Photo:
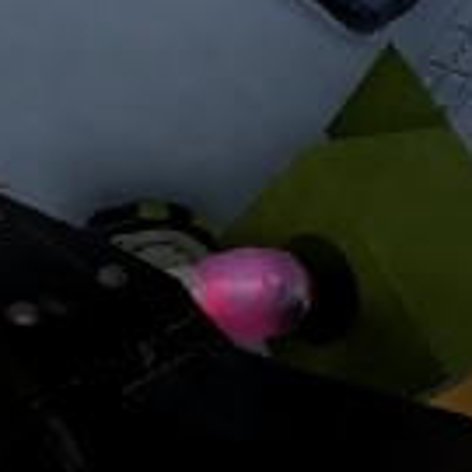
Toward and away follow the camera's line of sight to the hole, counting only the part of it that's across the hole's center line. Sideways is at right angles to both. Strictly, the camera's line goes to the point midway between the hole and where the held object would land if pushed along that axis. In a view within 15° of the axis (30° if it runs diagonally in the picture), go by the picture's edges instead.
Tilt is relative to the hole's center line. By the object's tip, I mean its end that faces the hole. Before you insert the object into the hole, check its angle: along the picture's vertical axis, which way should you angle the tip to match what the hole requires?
Up

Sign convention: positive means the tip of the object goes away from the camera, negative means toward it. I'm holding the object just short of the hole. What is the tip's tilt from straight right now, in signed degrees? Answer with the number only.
-5

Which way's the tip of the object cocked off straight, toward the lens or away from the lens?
Toward

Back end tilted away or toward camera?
away
